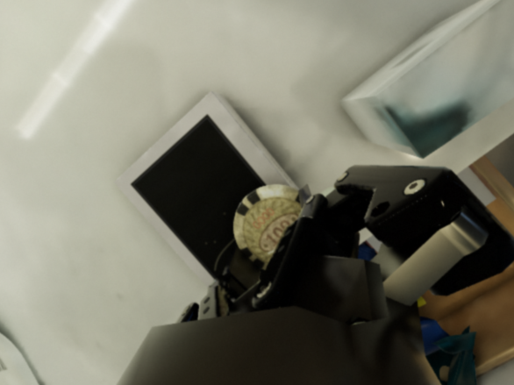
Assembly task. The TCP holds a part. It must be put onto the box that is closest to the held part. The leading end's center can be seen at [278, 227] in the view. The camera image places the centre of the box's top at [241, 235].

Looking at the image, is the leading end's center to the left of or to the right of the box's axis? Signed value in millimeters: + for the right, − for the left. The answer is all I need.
+23
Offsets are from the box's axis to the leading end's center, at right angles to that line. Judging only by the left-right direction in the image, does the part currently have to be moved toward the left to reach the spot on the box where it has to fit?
Yes
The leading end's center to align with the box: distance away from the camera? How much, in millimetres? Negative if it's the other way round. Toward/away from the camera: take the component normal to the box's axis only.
+17
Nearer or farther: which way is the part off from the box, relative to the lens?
Nearer
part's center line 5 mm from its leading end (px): [279, 231]
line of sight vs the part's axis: 24 degrees
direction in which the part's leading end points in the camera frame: [0.10, -0.25, 0.96]
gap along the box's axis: 11 mm
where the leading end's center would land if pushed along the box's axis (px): [279, 221]
